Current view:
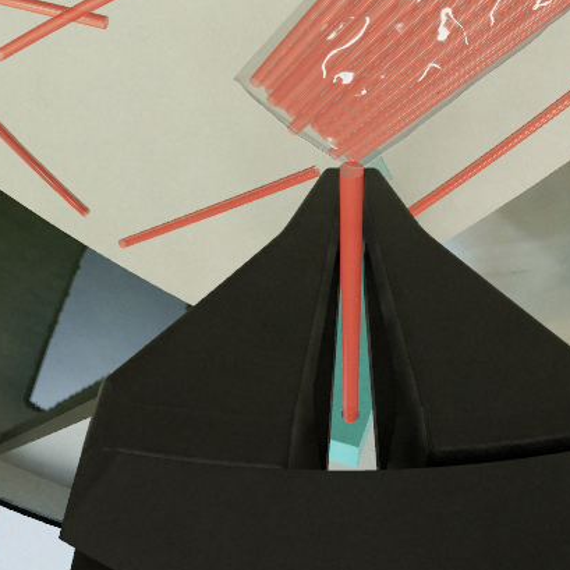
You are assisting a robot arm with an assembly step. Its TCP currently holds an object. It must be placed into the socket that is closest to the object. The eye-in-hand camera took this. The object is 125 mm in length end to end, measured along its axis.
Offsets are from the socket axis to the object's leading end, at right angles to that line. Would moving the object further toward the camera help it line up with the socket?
No
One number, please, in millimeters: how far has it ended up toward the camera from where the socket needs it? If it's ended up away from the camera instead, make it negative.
+2 mm
